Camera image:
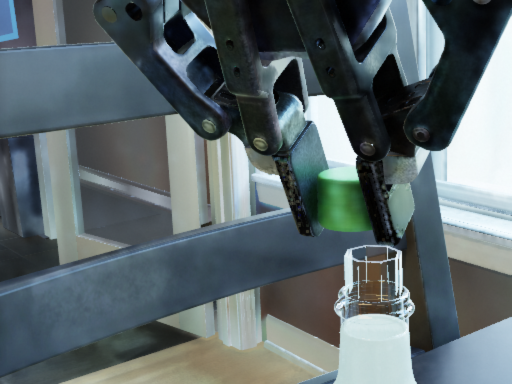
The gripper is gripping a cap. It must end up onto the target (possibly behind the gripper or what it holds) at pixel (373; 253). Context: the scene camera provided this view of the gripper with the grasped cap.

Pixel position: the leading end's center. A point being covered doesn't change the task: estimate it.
(354, 221)
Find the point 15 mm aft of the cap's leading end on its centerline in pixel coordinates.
(352, 180)
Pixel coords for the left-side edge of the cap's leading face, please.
(317, 222)
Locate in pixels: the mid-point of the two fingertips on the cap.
(356, 223)
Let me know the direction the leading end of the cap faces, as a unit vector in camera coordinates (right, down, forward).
[0.06, 0.97, 0.23]
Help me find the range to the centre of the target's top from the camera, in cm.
28.1 cm
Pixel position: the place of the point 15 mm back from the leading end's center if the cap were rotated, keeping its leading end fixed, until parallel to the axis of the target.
(353, 180)
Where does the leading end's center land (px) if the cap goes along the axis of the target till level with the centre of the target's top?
(354, 249)
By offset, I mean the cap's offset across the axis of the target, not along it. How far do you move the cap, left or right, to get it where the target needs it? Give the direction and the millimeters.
6 mm right
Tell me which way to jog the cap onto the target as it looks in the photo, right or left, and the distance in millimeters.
Right, 6 millimeters
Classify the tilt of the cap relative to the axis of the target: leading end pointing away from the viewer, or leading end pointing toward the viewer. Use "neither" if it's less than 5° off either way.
neither
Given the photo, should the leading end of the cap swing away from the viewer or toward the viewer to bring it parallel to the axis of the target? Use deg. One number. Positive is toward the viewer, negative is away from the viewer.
0
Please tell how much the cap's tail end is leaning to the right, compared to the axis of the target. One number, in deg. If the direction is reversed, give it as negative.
-1
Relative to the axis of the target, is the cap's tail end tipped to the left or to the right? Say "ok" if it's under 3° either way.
ok
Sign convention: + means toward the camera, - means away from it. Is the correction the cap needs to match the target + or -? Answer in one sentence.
The correction is +.
